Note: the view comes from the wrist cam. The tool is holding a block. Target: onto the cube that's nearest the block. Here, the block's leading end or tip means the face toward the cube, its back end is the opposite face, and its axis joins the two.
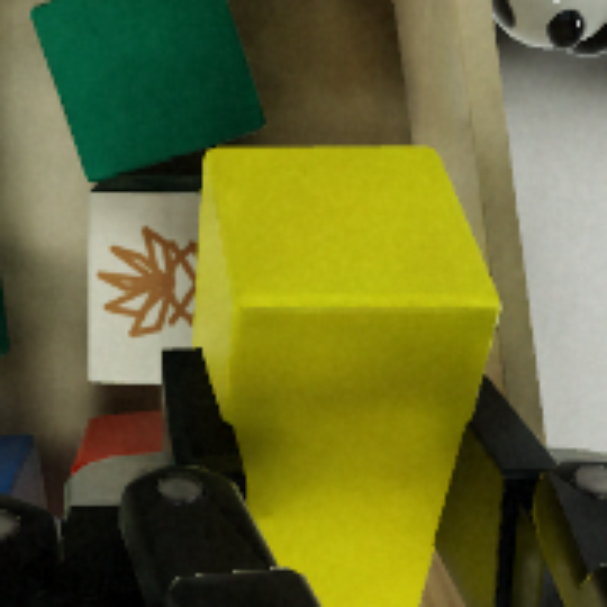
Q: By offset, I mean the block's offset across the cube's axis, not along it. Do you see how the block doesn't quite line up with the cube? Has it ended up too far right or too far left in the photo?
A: It's ended up too far right.

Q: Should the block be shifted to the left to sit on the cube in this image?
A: Yes

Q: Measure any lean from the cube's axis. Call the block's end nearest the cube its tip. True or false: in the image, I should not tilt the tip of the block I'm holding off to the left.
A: True

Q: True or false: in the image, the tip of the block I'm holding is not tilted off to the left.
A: False

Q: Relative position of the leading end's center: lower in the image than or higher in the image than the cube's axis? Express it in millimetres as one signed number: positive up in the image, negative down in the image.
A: -0.1

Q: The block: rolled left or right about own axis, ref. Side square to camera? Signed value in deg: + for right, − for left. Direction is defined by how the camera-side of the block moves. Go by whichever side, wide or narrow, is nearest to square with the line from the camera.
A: 13

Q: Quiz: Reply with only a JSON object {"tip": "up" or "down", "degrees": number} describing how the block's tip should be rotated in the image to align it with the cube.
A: {"tip": "down", "degrees": 32}

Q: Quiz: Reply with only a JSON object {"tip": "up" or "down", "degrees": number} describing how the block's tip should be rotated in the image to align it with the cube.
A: {"tip": "down", "degrees": 32}
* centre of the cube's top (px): (185, 290)
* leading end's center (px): (298, 317)
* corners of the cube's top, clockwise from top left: (86, 188), (289, 192), (283, 392), (84, 385)
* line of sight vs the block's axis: 45°

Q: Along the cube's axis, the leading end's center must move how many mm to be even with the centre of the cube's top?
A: Hard to tell from nearly end-on: about 10 to 30 mm. A look from the side would help.
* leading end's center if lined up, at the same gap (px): (181, 315)
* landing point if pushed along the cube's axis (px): (290, 292)
